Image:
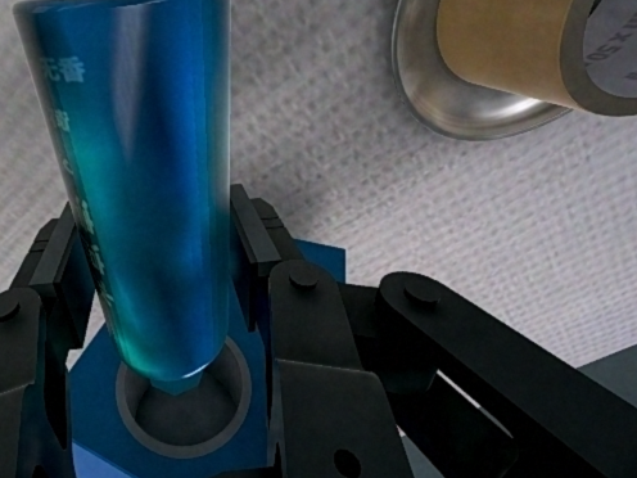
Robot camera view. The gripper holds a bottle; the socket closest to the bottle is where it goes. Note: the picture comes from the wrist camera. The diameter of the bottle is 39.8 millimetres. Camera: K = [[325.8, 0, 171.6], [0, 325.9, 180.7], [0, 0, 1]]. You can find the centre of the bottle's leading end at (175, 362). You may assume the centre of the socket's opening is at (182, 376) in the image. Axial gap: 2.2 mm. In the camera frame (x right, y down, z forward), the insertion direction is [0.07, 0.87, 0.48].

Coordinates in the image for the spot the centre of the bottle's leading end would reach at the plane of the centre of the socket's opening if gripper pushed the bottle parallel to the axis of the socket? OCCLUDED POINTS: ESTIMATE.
(175, 365)
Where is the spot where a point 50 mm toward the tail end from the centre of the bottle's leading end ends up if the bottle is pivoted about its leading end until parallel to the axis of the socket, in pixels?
(165, 263)
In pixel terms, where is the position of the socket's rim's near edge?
(189, 446)
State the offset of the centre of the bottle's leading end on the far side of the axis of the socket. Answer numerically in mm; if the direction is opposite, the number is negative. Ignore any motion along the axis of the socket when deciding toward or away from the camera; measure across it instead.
+4.3
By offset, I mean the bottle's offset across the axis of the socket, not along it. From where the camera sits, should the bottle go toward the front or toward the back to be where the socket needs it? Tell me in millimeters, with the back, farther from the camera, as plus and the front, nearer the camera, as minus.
-4.3 mm
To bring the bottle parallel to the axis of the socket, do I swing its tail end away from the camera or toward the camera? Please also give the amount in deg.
Away, 2.4 degrees
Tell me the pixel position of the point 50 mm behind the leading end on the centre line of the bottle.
(161, 268)
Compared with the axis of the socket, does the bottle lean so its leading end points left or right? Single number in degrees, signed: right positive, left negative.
+1.3
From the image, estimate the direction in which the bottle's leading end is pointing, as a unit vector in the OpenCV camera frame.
[0.09, 0.85, 0.52]
